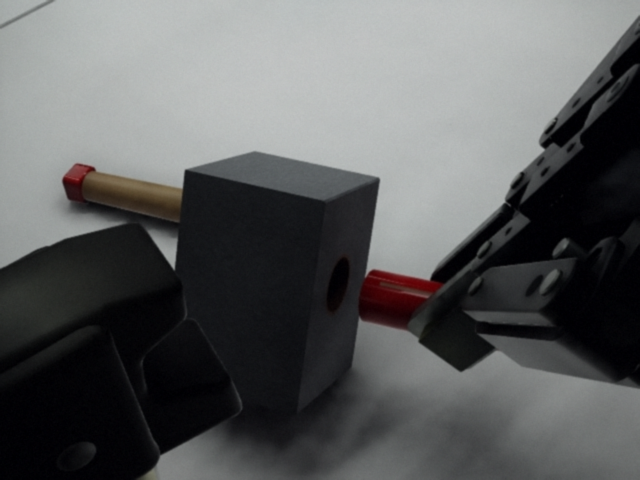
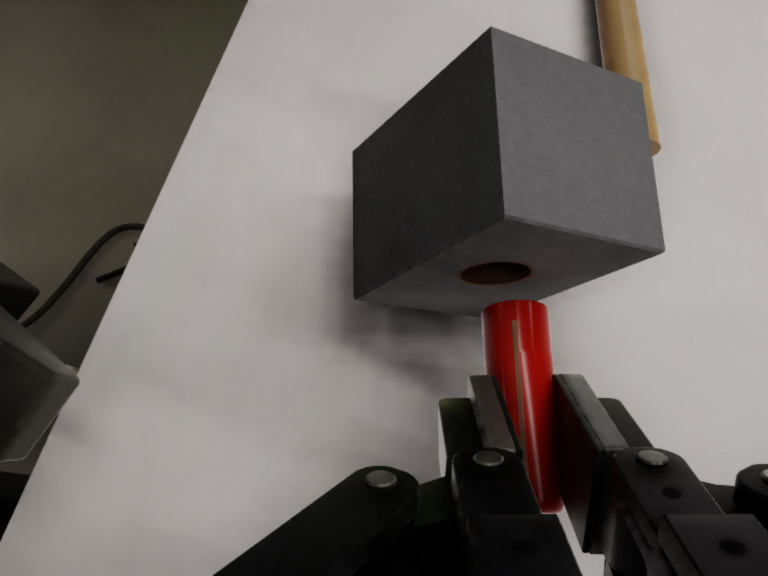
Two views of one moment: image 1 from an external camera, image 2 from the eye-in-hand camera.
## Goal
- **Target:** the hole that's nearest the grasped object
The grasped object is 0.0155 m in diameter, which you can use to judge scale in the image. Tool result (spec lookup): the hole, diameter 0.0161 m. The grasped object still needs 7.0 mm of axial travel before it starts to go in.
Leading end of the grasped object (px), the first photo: [368, 295]
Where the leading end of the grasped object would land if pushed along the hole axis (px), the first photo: [346, 289]
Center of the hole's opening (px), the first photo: [338, 284]
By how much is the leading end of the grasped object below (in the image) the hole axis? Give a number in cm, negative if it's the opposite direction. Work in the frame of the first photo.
0.08
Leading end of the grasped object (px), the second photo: [514, 310]
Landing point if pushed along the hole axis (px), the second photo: [512, 282]
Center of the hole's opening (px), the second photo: [495, 273]
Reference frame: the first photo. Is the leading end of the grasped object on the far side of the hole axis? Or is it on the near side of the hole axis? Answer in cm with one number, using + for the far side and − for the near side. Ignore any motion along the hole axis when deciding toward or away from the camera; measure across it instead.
0.82
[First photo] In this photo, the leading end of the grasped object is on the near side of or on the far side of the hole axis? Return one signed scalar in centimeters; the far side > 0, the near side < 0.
0.82
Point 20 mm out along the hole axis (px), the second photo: [501, 359]
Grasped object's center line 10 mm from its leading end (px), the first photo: [401, 302]
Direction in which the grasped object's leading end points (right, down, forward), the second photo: [-0.01, -0.93, 0.36]
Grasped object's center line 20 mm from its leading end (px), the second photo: [520, 394]
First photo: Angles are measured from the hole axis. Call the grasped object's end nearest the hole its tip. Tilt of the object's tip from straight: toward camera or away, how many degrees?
Away, 3.2°
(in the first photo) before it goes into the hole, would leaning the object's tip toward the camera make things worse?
no
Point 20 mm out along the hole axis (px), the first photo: [405, 301]
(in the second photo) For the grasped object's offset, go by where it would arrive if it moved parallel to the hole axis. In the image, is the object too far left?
No
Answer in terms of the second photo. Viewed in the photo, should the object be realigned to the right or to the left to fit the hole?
Left
